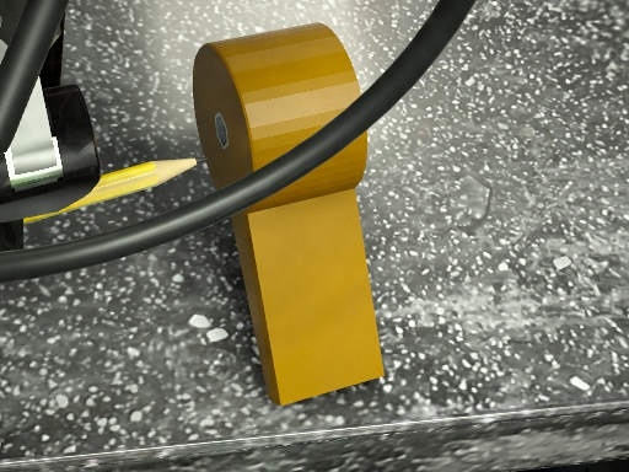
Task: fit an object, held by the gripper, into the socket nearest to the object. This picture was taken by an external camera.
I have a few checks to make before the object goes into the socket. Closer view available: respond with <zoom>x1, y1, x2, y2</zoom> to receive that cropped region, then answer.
<zoom>90, 90, 260, 260</zoom>
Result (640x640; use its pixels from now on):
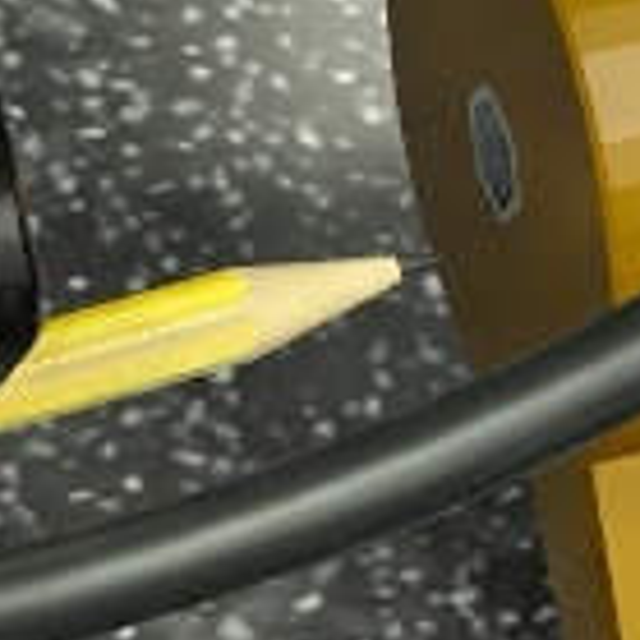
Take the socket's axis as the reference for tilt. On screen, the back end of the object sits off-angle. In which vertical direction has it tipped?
Down
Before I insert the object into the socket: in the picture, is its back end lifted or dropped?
Dropped
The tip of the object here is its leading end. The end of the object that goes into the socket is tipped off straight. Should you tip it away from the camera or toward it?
away
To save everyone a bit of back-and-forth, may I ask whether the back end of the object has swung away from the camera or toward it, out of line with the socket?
Away
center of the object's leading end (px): (440, 257)
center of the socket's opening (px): (493, 153)
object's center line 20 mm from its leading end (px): (188, 329)
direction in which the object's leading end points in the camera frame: [0.93, -0.29, 0.24]
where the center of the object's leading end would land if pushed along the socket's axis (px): (513, 240)
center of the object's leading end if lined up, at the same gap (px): (420, 169)
